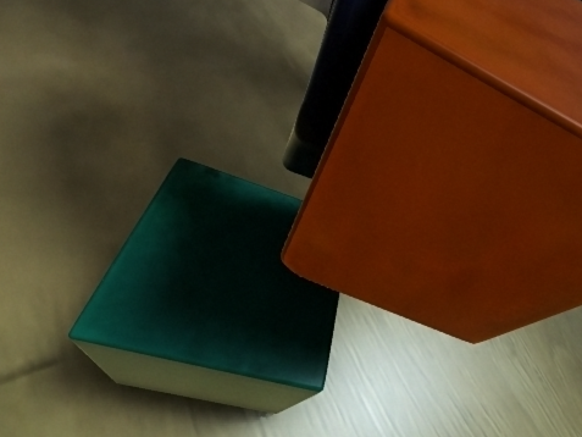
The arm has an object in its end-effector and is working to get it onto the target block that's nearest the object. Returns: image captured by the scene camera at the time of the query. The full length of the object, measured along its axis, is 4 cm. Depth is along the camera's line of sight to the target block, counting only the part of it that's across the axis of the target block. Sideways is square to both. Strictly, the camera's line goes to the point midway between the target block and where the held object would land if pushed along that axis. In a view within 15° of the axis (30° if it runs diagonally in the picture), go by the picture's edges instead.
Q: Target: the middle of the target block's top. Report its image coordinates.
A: (244,261)
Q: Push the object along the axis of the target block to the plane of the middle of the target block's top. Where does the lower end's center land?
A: (350,277)
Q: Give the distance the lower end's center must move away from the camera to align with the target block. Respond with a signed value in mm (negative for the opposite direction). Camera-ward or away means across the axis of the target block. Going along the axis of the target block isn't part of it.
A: -11
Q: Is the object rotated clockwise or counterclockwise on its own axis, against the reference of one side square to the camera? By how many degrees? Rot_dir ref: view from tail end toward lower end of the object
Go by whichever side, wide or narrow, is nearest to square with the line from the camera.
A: 23.1° counterclockwise
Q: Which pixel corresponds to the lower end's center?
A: (396,225)
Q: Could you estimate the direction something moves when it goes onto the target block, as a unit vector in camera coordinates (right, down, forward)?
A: [-0.37, 0.48, 0.79]
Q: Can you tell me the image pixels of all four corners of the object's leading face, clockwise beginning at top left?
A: (334,127), (475,197), (474,346), (274,268)
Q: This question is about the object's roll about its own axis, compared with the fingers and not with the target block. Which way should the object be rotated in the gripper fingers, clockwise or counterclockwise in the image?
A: Counterclockwise
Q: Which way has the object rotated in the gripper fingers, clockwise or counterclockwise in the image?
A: Clockwise
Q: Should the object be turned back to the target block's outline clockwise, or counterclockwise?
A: counterclockwise
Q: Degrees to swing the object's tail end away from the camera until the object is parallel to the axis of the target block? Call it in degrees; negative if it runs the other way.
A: 0.6
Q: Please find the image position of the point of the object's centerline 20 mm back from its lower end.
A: (457,157)
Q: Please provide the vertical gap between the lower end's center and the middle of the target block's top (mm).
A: 26
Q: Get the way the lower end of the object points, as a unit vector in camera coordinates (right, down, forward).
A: [-0.37, 0.47, 0.80]
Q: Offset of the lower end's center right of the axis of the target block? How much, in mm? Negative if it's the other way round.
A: 25
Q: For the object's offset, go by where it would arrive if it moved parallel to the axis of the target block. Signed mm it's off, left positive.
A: -25 mm
